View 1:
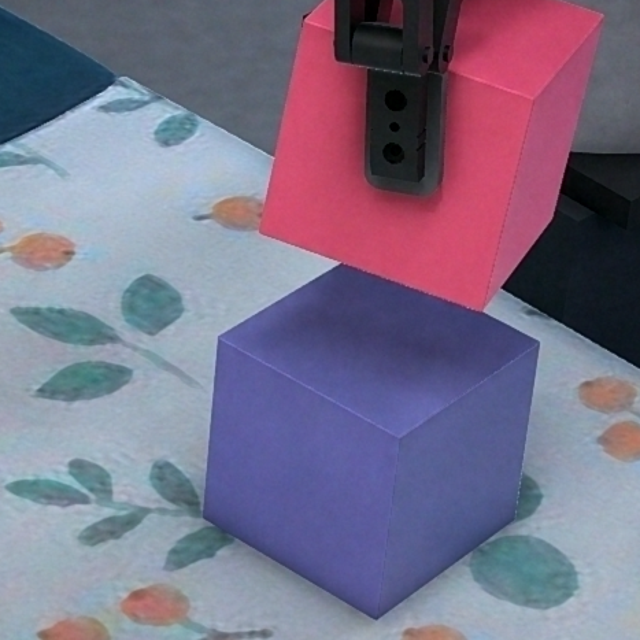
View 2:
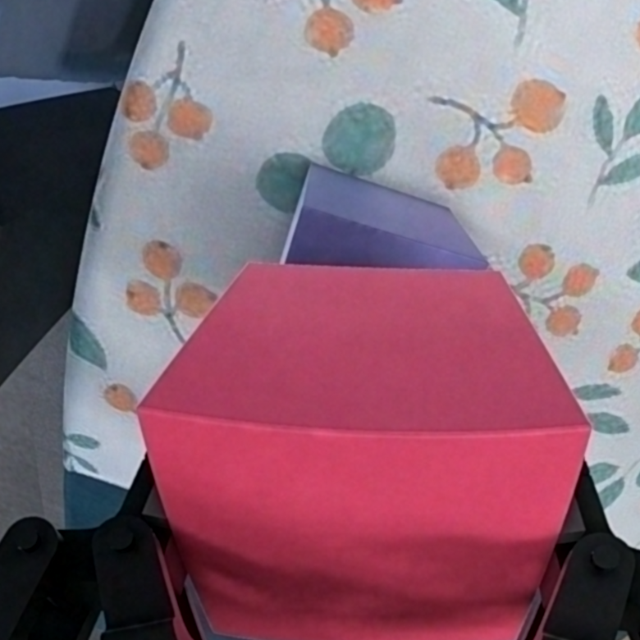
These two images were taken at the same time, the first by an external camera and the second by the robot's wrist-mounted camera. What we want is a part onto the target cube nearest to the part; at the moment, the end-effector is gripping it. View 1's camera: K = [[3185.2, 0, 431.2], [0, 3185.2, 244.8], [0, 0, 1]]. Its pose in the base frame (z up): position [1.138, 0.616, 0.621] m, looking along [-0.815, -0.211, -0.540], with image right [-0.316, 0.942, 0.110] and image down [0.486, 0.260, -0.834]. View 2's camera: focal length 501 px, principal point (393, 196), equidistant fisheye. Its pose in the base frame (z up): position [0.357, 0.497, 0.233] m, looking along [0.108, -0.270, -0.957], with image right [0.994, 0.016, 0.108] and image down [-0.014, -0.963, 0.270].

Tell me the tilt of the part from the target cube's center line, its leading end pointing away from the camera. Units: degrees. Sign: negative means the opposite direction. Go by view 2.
4
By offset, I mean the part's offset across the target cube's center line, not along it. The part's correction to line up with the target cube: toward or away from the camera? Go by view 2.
Away
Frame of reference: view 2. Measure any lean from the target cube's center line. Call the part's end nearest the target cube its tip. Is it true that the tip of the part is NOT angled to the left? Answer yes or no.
yes
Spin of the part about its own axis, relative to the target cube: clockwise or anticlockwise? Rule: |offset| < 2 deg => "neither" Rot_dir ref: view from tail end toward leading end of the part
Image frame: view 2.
anticlockwise
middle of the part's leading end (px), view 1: (408, 226)
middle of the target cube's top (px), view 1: (380, 338)
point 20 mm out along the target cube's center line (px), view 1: (387, 284)
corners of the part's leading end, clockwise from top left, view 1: (340, 145), (552, 219), (482, 313), (257, 233)
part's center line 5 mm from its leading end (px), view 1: (411, 211)
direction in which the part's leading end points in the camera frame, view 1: [-0.20, 0.86, 0.47]
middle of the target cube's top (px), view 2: (367, 320)
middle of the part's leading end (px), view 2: (371, 377)
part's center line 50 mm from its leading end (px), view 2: (364, 499)
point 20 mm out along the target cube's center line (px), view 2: (371, 350)
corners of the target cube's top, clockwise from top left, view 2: (302, 204), (491, 262), (421, 410), (252, 370)
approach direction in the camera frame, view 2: [-0.11, -0.27, 0.96]
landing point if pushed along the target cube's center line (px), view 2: (363, 311)
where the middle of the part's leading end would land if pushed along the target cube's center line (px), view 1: (394, 339)
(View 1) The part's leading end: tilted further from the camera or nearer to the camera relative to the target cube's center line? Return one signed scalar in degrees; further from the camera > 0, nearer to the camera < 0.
-5
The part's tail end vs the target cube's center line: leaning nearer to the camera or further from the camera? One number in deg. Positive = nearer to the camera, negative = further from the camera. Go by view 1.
-5
